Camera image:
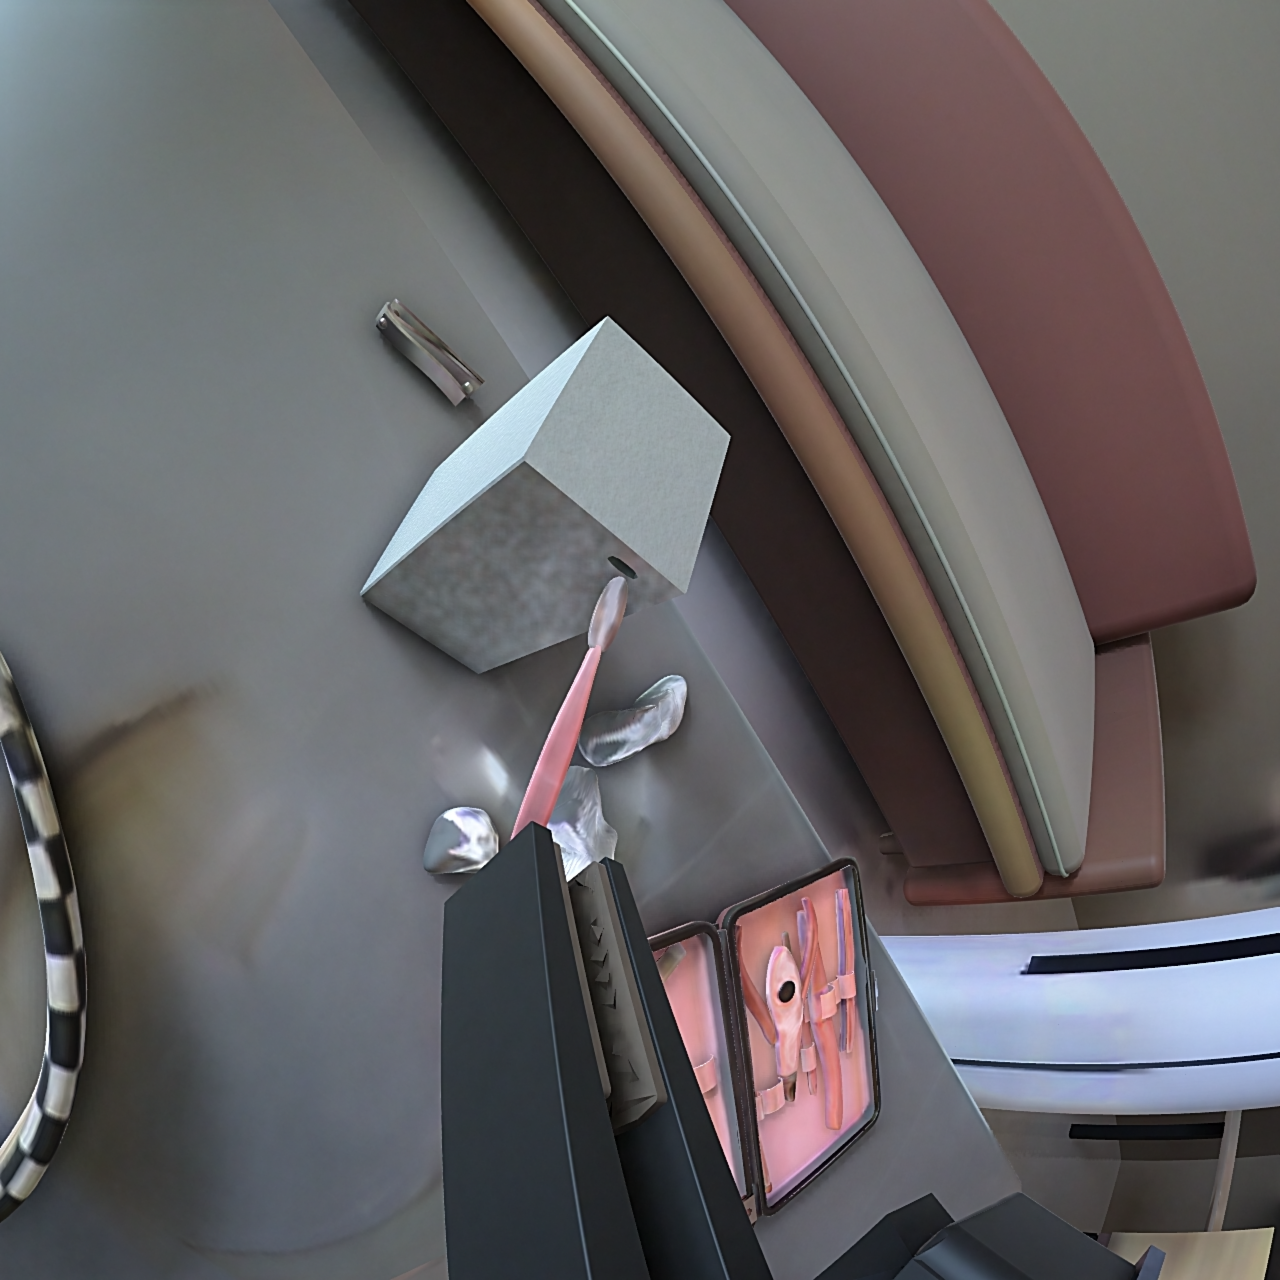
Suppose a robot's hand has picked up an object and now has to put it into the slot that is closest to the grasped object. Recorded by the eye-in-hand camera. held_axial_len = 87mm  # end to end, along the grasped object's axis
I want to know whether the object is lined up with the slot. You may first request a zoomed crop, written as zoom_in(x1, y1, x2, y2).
zoom_in(510, 530, 720, 740)
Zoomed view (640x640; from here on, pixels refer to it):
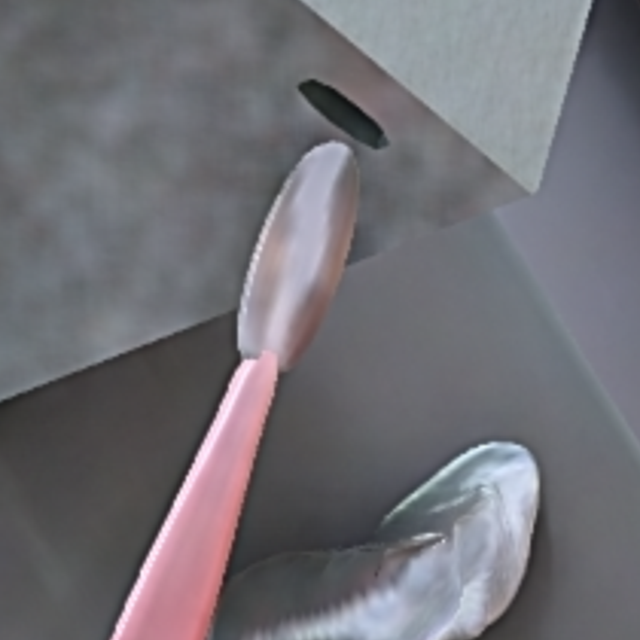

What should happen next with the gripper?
Tilt the object's back end 11° closer to the camera, pivoting on its leading end. Move the object 2.1 mm closer to the camera. Then guide it straight in.
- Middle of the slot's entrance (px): (344, 114)
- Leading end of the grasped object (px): (340, 148)
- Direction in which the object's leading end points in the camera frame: [0.30, -0.89, 0.35]
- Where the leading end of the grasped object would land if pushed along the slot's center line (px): (345, 134)
